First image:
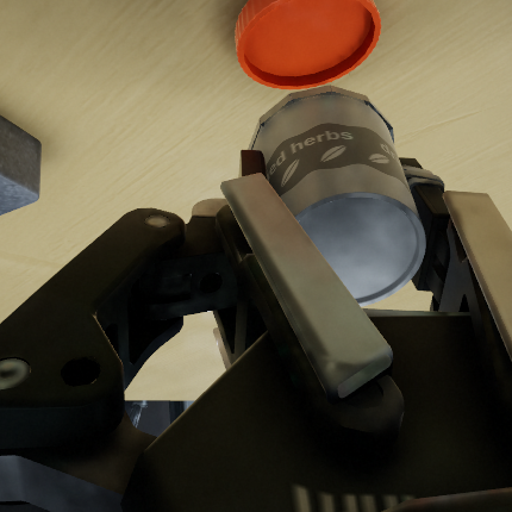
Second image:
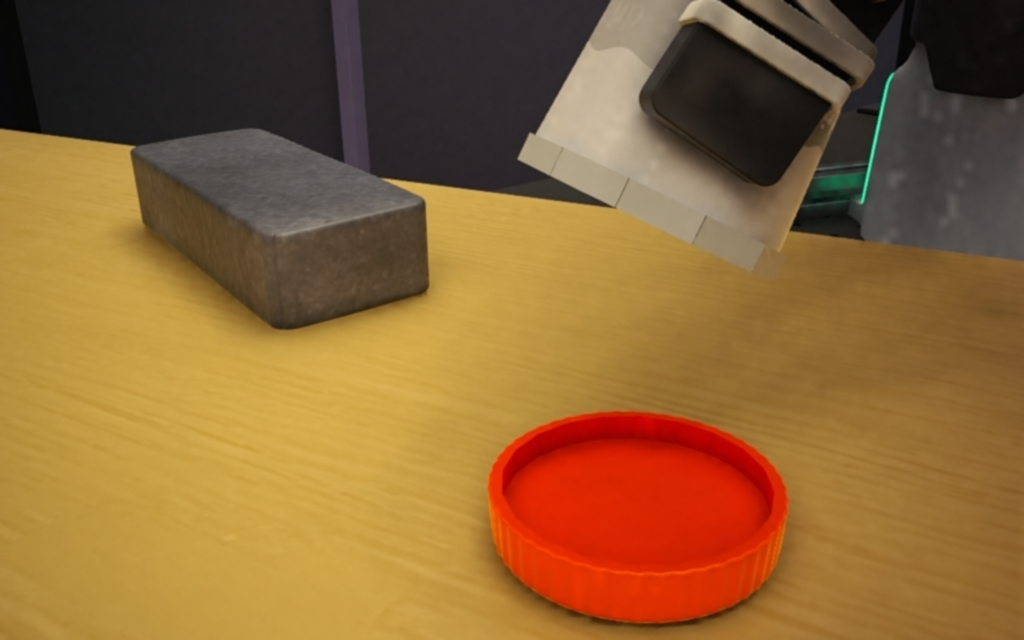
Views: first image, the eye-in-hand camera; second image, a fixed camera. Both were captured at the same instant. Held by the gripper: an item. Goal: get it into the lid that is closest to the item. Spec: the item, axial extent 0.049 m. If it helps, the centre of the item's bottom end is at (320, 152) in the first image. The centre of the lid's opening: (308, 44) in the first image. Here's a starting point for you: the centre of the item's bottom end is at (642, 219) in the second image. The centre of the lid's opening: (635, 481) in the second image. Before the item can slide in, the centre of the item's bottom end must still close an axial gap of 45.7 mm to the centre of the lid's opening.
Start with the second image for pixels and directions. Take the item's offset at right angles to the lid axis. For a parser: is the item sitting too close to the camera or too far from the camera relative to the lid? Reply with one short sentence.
It is too far from the camera.
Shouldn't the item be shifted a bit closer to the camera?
Yes
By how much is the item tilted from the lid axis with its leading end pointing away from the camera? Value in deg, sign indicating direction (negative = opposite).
-16
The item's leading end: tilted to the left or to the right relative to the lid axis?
Left
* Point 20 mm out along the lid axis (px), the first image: (320, 88)
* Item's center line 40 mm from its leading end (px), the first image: (343, 230)
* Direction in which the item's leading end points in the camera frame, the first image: [-0.02, -0.52, 0.85]
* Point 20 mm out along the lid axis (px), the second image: (640, 378)
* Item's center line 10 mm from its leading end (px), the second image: (671, 162)
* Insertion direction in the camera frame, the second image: [0.01, 0.92, 0.39]
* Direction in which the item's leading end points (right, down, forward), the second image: [-0.43, 0.89, 0.17]
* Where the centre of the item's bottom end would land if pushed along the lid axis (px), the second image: (632, 463)
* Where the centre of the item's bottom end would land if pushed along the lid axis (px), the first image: (293, 43)
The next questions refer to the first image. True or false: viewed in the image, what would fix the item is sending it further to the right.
True
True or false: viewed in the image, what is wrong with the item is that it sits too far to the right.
False
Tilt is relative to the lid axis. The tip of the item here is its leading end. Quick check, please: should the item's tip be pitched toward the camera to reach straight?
Yes
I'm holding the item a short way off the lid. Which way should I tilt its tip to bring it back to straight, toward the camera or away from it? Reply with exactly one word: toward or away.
toward
